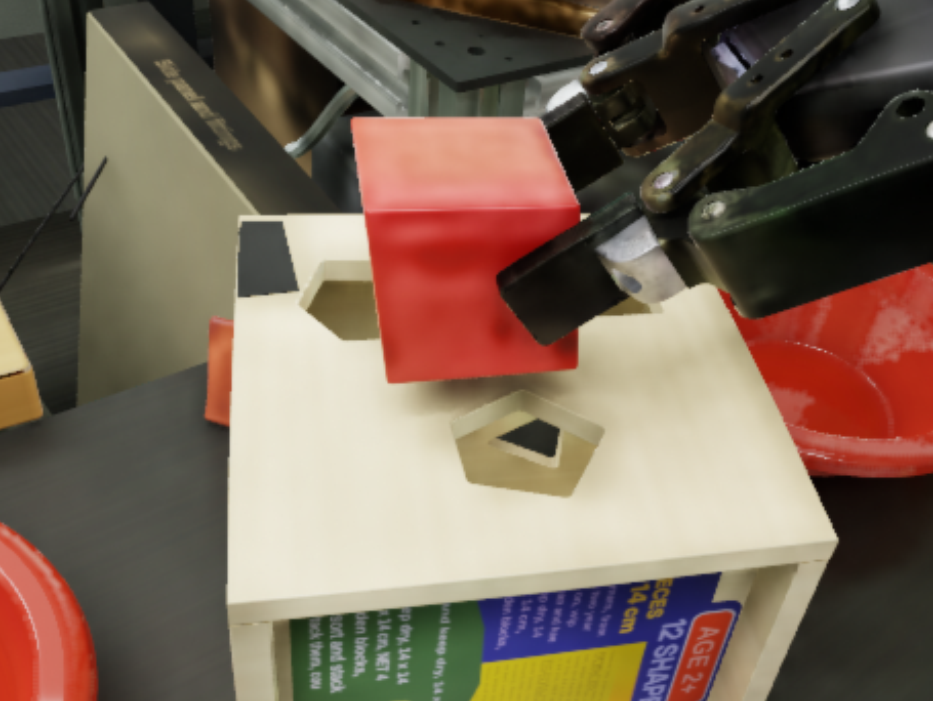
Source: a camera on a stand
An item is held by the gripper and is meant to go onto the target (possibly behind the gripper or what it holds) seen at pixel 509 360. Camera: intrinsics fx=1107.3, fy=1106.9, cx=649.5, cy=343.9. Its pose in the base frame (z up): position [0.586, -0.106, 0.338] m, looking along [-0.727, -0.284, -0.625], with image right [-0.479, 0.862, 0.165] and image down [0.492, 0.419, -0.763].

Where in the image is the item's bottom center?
(471, 320)

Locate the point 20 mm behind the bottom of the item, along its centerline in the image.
(474, 257)

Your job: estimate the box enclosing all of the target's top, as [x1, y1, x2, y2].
[224, 211, 845, 605]

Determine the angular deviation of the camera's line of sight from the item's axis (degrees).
51

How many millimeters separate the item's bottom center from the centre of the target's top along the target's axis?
14.6 mm

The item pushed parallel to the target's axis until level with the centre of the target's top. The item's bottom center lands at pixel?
(467, 363)

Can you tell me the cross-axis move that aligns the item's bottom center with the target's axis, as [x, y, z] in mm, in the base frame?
[-7.9, 8.0, 0.0]

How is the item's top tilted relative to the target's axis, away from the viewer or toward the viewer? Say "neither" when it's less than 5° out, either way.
neither

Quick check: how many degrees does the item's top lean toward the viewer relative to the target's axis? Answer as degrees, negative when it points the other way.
0

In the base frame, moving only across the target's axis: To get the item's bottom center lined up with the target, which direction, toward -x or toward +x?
-x

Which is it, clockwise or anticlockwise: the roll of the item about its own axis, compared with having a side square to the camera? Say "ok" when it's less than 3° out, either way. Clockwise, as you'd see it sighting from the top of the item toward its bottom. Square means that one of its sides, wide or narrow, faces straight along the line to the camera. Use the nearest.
Anticlockwise

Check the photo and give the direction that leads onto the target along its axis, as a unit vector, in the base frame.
[0.00, 0.00, -1.00]

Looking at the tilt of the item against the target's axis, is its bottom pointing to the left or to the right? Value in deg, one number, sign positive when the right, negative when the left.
1

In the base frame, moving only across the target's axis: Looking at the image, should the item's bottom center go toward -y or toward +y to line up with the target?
+y

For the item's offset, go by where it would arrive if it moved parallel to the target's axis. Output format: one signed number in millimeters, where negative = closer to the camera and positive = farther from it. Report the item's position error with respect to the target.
-2.5

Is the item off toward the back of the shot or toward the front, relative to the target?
Toward the front
